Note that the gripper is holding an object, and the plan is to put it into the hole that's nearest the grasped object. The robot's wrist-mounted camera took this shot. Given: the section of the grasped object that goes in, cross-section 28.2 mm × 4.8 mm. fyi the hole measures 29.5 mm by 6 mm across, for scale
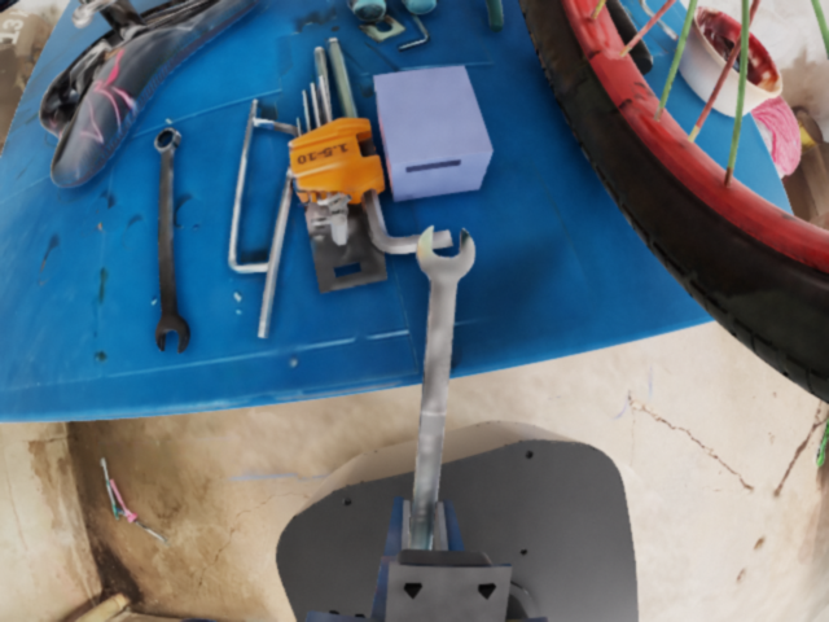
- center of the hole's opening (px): [433, 165]
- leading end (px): [447, 227]
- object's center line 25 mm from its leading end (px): [443, 278]
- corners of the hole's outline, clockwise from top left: [405, 167], [461, 159], [460, 165], [405, 172]
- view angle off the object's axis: 73°
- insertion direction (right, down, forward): [-0.18, -0.97, 0.16]
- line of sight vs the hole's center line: 61°
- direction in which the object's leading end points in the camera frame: [0.08, -0.99, 0.08]
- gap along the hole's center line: 36.4 mm
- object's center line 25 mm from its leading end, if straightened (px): [458, 276]
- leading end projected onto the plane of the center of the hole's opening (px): [432, 163]
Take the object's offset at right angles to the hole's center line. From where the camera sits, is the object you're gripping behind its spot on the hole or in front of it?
In front
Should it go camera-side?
No.
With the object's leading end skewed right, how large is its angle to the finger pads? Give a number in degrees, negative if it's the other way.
0
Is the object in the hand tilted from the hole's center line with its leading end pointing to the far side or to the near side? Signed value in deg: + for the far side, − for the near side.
-3
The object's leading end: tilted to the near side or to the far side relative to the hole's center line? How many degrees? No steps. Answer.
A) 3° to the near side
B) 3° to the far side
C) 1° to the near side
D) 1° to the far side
A
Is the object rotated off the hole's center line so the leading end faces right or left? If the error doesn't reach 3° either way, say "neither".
right
